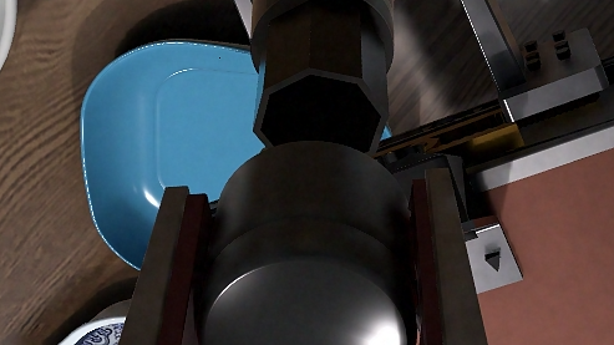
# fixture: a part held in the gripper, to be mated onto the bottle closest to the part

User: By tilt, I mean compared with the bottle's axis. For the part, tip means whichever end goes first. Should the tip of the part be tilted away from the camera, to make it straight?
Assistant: No

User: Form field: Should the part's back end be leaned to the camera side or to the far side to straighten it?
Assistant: The back end should be leaned 9° to the far side.

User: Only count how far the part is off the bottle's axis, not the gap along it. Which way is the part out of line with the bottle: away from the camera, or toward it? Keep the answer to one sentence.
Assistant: It is out of line toward the camera.

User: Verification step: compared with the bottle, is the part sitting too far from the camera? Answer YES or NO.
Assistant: NO

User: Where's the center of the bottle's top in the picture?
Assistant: (320, 123)

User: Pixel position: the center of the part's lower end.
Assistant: (313, 224)

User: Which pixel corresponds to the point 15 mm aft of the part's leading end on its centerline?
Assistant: (309, 285)

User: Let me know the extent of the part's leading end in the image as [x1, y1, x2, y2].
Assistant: [216, 140, 411, 301]

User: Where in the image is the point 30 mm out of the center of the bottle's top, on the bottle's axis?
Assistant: (317, 238)

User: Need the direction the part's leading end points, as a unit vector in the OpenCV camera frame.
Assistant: [0.04, -0.46, 0.89]

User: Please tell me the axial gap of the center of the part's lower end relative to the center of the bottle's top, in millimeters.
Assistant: 31.3

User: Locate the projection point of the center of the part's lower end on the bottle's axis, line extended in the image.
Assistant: (317, 243)

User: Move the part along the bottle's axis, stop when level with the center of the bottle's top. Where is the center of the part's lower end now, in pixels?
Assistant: (316, 105)

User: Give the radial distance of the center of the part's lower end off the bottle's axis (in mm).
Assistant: 4.4
